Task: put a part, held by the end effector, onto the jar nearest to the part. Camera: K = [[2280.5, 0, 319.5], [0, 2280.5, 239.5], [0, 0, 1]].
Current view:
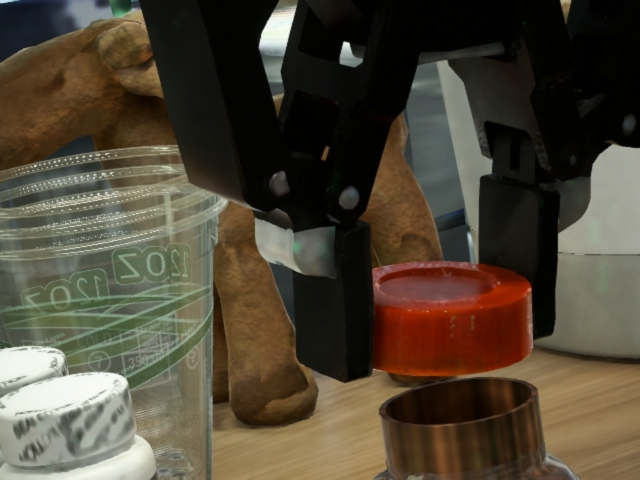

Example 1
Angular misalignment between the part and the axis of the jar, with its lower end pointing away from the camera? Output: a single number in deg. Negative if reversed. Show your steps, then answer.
If it were straight, the part would be seen about 75° from end-on
It's seen about 73° from end-on
Its upper end leans 75 - 73 = 2° toward the camera, so its lower end points away from the camera
Answer: 2

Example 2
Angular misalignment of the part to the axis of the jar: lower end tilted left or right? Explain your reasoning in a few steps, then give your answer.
Lower end at (437, 347)
10 mm back along its center line: (436, 306)
If it were straight, that would be at (431, 306)
The difference has a component of 5.3 px right
At about 4.34 px/mm, that's 5.3 / 4.34 = 1.2 mm
Its upper end leans asin(1.2 / 10) = 7° that way, so its lower end points left
Answer: left

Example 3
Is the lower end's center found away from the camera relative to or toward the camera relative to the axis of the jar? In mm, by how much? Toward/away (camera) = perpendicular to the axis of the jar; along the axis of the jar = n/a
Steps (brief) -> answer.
Lower end at (437, 347), jar at (458, 401)
Gap along the axis ≈ 12.1 mm
Pushed straight on, it lands at (444, 397)
Its miss has a component of 5.3 px away from the camera
Scale that way ≈ 1.22 px/mm
Offset = 5.3 / 1.22 = 4.3 mm
Answer: 4.3 mm away
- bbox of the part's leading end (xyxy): [342, 320, 532, 376]
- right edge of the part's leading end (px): (532, 345)
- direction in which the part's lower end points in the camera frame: [0.02, 0.97, 0.25]
